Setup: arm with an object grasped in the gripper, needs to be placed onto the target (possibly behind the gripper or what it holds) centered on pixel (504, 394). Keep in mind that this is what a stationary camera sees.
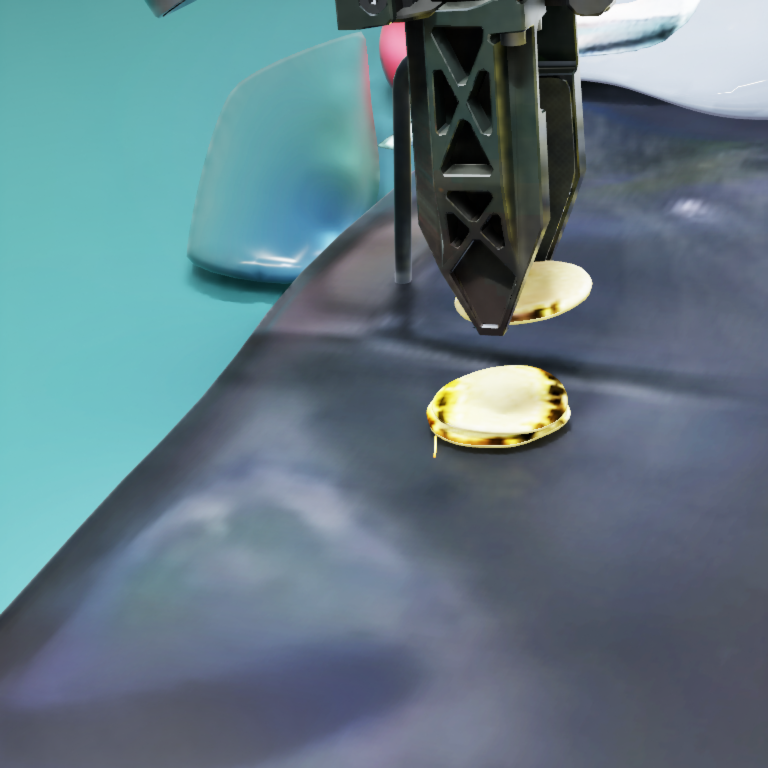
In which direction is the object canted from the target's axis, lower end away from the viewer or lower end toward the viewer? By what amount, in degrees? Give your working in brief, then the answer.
Lower end at [524, 299]
10 mm back along its center line: [517, 260]
If it were straight, that would be at [522, 260]
The difference has a component of 0.3 px away from the viewer
At about 1.68 px/mm, that's 0.3 / 1.68 = 0.2 mm
Its back end leans asin(0.2 / 10) = 1° that way, so its lower end points toward the viewer
Final answer: toward, 1 degree
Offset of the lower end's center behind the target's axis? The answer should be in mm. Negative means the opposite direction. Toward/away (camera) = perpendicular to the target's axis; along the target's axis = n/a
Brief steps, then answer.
Lower end at [524, 299], target at [504, 394]
Gap along the axis ≈ 25.5 mm
Pushed straight on, it lands at [529, 395]
Its miss has a component of 2.3 px toward the viewer
Scale that way ≈ 1.85 px/mm
Offset = 2.3 / 1.85 = 1.2 mm
Final answer: -1.2
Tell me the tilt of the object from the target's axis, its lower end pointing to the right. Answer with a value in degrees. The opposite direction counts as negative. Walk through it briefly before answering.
Lower end at [524, 299]
10 mm back along its center line: [517, 260]
If it were straight, that would be at [522, 260]
The difference has a component of 5.0 px to the left
At about 4.28 px/mm, that's 5.0 / 4.28 = 1.2 mm
Its back end leans asin(1.2 / 10) = 7° that way, so its lower end points to the right
Final answer: +7
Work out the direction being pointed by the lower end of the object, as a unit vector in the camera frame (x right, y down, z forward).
[0.19, 0.89, 0.41]
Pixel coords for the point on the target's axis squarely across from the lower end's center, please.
[499, 298]
